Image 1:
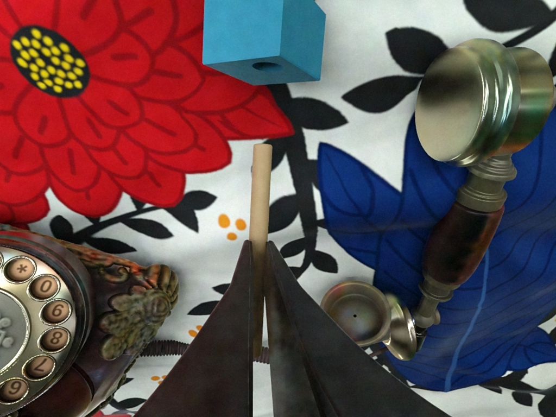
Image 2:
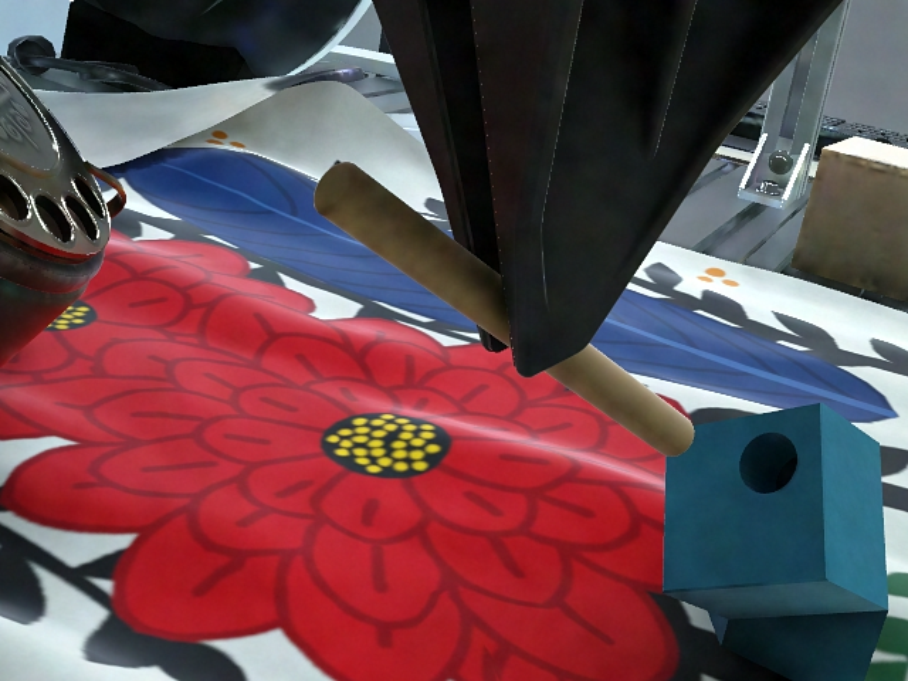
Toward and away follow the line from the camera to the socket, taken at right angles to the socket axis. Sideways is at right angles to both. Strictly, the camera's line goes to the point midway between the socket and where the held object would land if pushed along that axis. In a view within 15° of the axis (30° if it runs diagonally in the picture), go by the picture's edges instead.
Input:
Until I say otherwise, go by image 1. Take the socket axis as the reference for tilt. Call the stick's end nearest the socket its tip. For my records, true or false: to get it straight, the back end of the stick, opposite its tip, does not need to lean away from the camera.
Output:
False
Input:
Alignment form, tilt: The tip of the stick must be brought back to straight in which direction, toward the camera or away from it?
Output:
The tip must be brought back 4° toward the camera.
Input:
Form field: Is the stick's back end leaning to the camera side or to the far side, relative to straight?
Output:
The back end leans 4° to the camera side.
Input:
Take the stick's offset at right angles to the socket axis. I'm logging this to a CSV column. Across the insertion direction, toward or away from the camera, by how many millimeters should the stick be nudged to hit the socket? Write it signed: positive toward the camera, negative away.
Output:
4.4
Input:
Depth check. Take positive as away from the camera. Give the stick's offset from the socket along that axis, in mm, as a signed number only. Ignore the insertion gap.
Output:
+4.4
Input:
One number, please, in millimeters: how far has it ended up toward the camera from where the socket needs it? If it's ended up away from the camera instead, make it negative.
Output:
-4.4 mm
